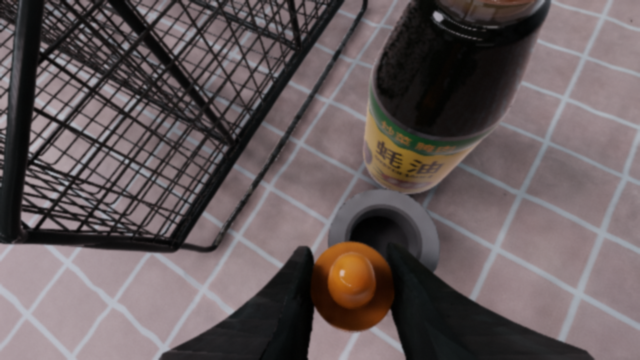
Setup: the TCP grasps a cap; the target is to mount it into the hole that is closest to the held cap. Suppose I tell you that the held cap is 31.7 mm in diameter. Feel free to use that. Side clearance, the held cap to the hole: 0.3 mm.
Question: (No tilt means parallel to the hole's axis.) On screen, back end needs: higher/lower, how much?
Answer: Lower, 9°
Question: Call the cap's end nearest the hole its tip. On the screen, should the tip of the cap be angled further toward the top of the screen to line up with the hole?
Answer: Yes
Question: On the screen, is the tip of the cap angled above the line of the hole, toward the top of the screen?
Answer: No
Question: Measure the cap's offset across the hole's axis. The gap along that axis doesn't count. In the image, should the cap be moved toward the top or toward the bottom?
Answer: Top
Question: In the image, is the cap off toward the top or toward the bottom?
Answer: Bottom
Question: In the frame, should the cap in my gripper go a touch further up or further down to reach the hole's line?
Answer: up
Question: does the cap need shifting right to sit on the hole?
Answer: yes
